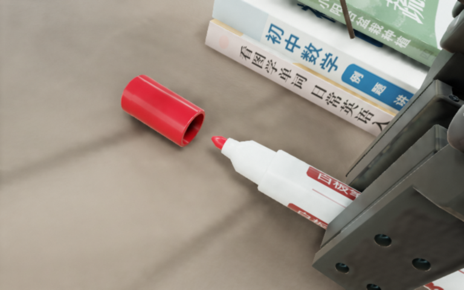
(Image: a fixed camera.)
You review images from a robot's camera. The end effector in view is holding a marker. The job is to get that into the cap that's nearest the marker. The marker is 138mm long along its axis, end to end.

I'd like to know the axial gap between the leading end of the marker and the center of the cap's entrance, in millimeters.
8.8
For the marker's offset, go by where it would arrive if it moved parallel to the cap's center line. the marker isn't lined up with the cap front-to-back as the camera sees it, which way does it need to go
back, away from the camera
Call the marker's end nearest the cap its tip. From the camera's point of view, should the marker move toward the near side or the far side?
Toward the far side.
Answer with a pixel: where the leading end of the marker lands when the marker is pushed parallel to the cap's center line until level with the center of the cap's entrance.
[193, 126]
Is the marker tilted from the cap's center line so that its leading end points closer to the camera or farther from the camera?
farther
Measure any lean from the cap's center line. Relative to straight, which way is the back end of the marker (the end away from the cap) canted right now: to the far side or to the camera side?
Camera side
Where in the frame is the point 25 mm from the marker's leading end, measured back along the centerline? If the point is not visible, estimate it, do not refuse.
[270, 170]
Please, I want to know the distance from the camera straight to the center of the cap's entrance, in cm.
11.5 cm
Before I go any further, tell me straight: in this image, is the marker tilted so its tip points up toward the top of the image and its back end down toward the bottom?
No
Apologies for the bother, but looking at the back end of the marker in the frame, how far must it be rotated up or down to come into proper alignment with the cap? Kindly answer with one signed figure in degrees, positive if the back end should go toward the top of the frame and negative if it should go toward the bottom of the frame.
-2°
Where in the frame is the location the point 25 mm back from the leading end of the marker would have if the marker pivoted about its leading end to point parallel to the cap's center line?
[269, 173]
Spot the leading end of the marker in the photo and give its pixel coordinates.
[212, 137]
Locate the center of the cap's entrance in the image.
[193, 129]
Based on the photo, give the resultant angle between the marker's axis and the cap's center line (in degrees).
4
